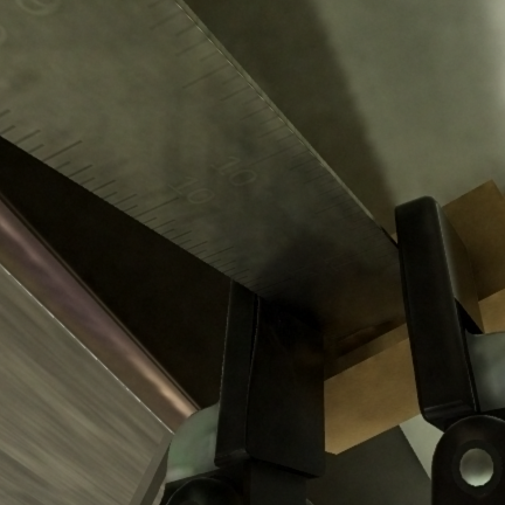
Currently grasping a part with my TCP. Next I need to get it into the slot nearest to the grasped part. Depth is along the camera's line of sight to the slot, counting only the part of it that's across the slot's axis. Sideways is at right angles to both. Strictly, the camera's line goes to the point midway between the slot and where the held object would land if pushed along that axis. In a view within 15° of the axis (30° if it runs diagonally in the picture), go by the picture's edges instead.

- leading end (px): x=386, y=319
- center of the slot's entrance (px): x=364, y=336
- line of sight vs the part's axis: 32°
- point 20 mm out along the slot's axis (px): x=312, y=299
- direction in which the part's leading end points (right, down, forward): [0.41, 0.44, 0.80]
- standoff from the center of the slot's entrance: 1.1 mm
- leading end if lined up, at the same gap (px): x=362, y=334
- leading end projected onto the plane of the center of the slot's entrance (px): x=388, y=321
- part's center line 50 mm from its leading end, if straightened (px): x=220, y=183
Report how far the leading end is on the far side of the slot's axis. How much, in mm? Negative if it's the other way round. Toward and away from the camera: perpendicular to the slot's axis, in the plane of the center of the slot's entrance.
-2.6
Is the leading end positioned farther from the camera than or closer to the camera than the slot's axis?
closer
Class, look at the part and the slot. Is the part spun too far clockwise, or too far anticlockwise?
clockwise
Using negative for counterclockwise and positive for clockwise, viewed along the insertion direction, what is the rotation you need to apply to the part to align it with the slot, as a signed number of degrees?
-11°
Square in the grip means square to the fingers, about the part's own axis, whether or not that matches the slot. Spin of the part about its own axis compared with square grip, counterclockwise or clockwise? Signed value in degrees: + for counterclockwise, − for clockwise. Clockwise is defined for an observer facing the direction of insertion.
1
